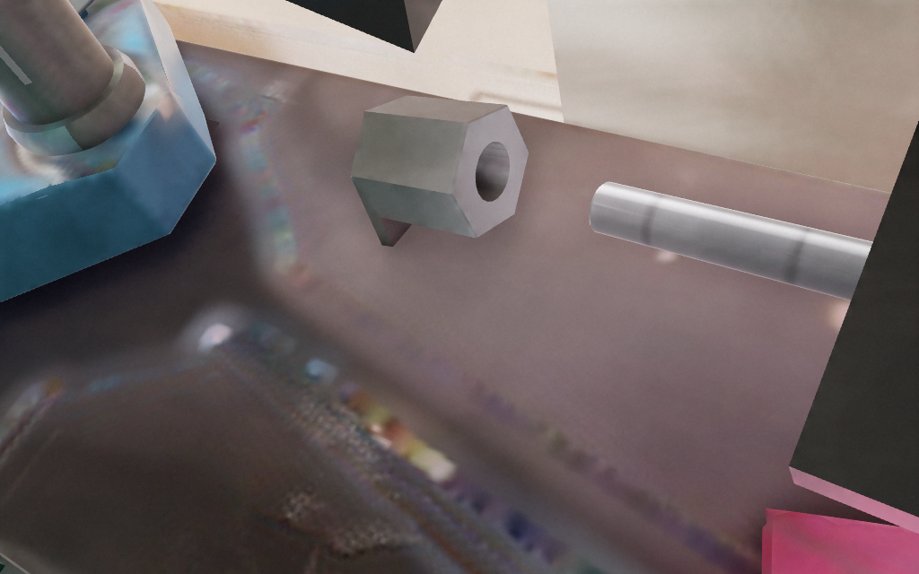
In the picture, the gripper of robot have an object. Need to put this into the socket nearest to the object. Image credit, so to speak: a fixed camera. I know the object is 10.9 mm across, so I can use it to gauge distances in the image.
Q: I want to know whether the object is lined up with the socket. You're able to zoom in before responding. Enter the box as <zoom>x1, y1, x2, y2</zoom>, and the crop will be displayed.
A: <zoom>460, 0, 850, 390</zoom>
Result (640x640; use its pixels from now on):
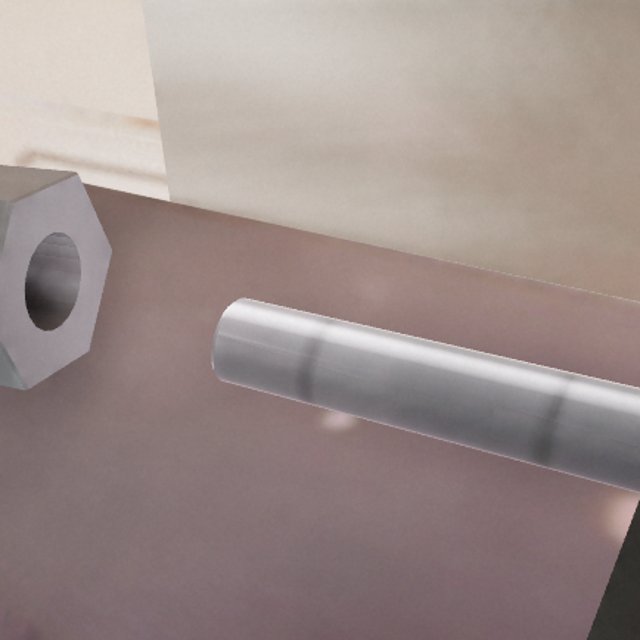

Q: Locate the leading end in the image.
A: (228, 338)

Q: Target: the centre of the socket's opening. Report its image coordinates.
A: (53, 282)

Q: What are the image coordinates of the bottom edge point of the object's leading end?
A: (218, 379)

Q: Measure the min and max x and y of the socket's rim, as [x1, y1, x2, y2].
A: [24, 232, 81, 330]

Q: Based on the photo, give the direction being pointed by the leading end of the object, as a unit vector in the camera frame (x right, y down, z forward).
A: [-0.80, -0.28, 0.52]

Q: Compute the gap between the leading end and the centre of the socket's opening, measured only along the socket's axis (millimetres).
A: 29.8

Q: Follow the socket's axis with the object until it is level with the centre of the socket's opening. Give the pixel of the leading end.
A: (40, 306)

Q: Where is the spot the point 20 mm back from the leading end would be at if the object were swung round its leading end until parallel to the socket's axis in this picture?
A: (378, 363)

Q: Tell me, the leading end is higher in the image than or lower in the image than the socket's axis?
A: lower

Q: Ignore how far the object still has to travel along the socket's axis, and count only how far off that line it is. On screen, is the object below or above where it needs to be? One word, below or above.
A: below

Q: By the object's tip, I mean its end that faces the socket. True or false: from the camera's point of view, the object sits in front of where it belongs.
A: True

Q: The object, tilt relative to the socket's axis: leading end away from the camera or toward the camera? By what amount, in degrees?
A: 2° toward

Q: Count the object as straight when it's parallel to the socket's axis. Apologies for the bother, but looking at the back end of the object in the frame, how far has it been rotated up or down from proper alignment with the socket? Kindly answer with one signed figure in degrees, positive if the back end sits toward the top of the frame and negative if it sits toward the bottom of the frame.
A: -4°

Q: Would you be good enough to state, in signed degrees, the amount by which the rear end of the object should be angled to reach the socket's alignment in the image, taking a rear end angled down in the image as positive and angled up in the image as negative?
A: -4°

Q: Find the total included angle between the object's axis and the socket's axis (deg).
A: 5
